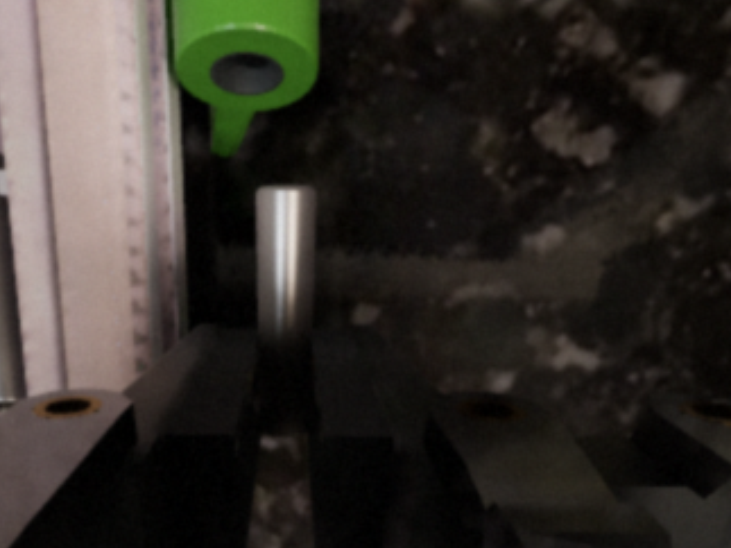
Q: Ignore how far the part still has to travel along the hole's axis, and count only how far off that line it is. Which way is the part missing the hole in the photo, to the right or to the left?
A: It's missing it to the right.
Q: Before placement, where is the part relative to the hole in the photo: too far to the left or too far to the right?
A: It's too far to the right.
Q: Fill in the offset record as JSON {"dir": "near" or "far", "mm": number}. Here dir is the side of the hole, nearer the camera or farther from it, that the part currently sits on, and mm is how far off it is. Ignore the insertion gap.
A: {"dir": "near", "mm": 1.8}
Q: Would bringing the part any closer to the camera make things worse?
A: Yes
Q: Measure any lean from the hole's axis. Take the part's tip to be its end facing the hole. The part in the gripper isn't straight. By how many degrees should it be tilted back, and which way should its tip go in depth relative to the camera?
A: 14°, tip away from the camera
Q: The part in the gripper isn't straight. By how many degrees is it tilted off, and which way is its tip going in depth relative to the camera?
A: 14°, tip toward the camera
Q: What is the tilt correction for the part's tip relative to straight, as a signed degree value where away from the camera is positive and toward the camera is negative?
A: +14°
